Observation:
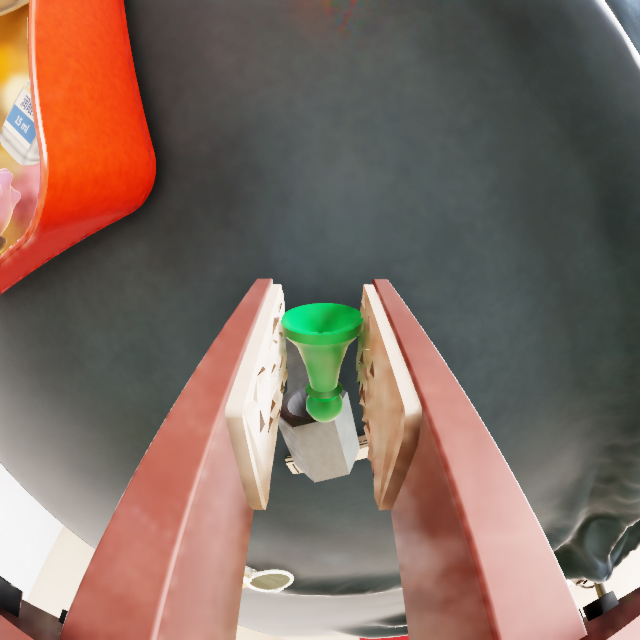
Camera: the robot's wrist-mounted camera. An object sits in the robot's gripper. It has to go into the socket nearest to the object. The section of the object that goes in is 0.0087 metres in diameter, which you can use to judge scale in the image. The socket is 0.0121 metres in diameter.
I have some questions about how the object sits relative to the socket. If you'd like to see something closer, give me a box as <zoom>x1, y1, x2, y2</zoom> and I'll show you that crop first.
<zoom>220, 300, 440, 520</zoom>
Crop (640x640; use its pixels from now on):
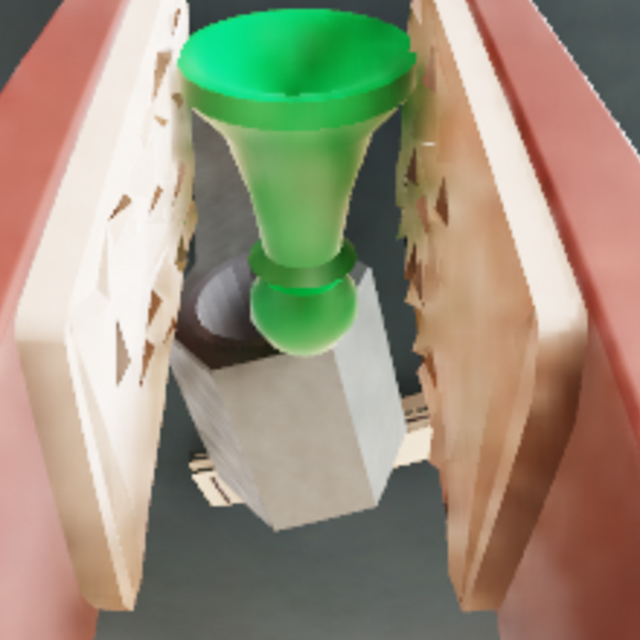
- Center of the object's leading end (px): (305, 340)
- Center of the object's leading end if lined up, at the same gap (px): (260, 293)
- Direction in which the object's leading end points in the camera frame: [0.03, 0.92, 0.39]
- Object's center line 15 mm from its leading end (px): (300, 188)
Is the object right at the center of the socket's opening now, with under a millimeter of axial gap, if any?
Yes
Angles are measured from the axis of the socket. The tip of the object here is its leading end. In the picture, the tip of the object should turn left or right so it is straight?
right
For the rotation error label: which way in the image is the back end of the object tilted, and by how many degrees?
Right, 11°
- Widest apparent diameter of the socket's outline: 133 px
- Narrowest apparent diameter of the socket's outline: 80 px
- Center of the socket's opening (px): (260, 294)
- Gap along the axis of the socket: 0.1 mm
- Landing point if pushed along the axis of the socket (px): (305, 341)
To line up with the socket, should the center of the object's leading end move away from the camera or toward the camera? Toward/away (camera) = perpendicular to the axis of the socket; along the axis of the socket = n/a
Away
